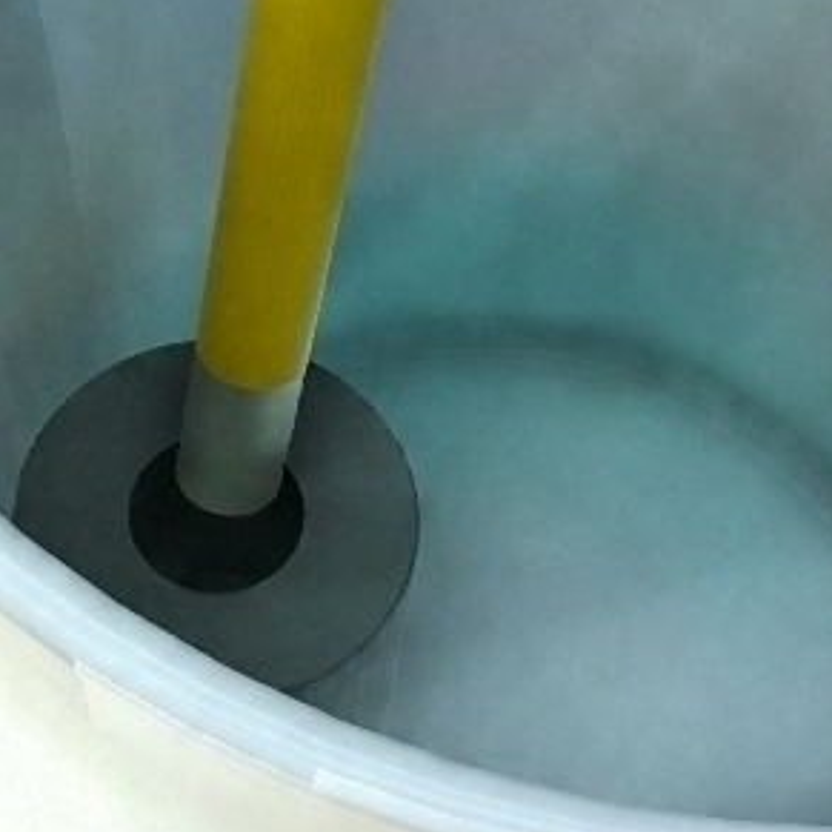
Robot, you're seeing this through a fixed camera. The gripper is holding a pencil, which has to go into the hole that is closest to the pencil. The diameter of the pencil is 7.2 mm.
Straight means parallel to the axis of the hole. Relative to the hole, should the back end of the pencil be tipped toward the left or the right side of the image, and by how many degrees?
Toward the left side, 6 degrees
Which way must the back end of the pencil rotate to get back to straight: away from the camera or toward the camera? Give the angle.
Toward the camera, 11°
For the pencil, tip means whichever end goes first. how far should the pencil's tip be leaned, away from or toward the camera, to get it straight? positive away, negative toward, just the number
+11°
